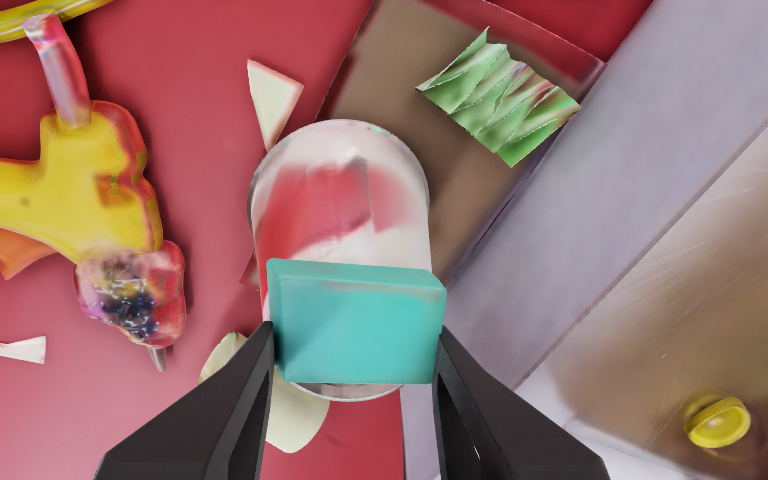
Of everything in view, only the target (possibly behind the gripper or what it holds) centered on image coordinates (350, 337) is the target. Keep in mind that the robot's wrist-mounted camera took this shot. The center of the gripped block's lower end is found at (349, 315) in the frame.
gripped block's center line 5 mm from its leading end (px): (349, 326)
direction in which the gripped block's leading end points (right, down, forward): [-0.05, -0.55, 0.83]
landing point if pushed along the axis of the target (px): (349, 307)
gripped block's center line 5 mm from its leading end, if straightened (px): (349, 325)
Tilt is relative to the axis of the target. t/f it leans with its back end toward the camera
false
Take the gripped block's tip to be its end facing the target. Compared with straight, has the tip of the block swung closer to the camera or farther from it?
closer
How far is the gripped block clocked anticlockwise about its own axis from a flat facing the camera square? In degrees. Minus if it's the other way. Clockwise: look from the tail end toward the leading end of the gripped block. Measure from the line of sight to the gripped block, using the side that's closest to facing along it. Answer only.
-1.6
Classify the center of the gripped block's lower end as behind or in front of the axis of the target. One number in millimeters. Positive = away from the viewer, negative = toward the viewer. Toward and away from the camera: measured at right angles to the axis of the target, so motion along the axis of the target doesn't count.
-11.7
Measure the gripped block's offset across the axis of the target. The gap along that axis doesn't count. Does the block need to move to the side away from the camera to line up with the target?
Yes
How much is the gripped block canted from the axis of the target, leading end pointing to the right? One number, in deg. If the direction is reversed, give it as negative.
-0.6
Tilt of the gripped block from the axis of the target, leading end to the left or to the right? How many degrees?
0.6° left
